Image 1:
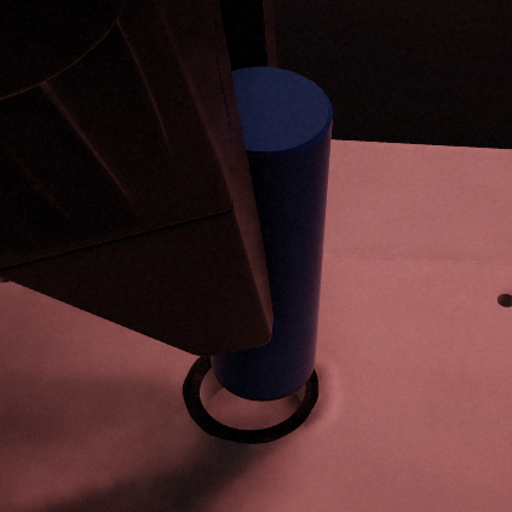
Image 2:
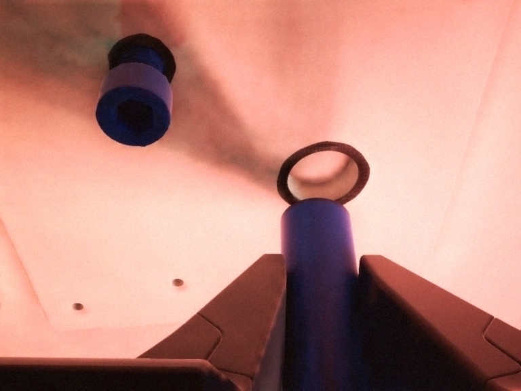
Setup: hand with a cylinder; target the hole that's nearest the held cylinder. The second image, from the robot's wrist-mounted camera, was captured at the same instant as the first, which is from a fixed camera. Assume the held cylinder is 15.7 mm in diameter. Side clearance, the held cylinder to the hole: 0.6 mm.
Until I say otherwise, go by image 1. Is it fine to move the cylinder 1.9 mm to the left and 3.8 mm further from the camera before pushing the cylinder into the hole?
No. Swing the cylinder's back end 6° further from the camera, pivoting on its leading end. Then make that move, and slide it straight in.
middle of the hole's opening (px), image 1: (252,387)
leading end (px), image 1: (263,359)
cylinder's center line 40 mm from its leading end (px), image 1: (263,167)
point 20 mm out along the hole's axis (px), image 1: (248,301)
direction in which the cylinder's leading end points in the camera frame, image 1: [-0.09, 0.66, 0.75]
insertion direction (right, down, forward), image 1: [-0.06, 0.73, 0.68]
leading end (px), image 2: (315,220)
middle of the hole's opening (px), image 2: (323,179)
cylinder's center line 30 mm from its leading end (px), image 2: (324,339)
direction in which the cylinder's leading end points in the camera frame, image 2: [0.02, -0.71, 0.71]
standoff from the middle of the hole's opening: 11.2 mm
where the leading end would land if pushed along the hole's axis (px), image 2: (308,187)
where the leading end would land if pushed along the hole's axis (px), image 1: (265,405)
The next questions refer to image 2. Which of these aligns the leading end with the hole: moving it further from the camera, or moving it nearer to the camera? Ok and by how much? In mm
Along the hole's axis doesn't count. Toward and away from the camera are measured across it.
nearer, 1.5 mm
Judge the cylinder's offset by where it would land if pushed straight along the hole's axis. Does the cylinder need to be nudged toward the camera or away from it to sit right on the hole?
Toward it
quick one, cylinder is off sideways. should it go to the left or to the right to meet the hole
to the right
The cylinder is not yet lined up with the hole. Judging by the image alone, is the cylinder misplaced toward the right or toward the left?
Toward the left
